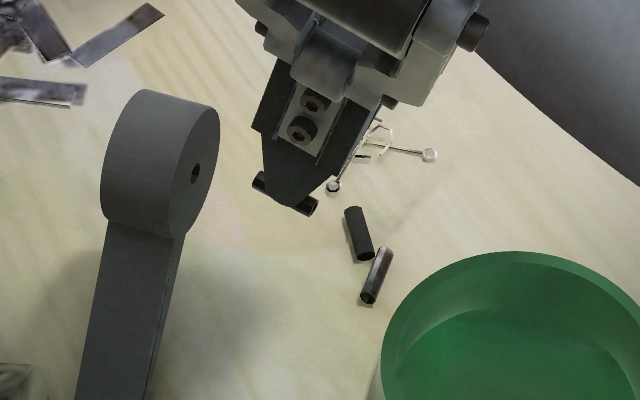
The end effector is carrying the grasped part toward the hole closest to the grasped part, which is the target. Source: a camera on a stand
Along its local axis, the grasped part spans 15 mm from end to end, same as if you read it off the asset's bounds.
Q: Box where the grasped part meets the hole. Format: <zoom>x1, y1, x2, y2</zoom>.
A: <zoom>90, 60, 340, 310</zoom>
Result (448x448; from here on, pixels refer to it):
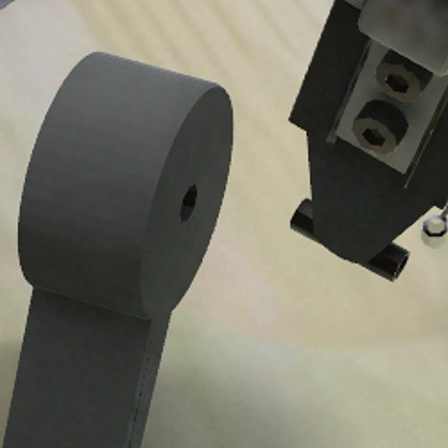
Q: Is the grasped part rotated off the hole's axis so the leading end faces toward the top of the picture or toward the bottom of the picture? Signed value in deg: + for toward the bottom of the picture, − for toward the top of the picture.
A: -12
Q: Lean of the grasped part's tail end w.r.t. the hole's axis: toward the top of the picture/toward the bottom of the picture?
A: down
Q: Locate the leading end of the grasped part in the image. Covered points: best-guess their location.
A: (298, 212)
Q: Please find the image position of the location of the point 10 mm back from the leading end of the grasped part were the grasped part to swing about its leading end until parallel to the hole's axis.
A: (373, 234)
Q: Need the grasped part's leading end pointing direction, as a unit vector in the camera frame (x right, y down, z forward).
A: [-0.88, -0.46, 0.15]
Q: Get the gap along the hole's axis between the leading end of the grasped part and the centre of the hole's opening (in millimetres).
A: 16.4
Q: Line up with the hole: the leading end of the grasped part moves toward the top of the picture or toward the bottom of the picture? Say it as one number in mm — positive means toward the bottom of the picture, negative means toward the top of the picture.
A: 2.7
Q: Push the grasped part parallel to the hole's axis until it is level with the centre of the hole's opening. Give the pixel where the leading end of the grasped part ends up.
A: (178, 178)
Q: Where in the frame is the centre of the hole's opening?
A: (188, 203)
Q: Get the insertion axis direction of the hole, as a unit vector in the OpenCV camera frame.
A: [-0.94, -0.27, 0.19]
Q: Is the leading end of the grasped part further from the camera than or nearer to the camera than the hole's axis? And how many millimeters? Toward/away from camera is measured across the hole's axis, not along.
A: 7.7 mm nearer
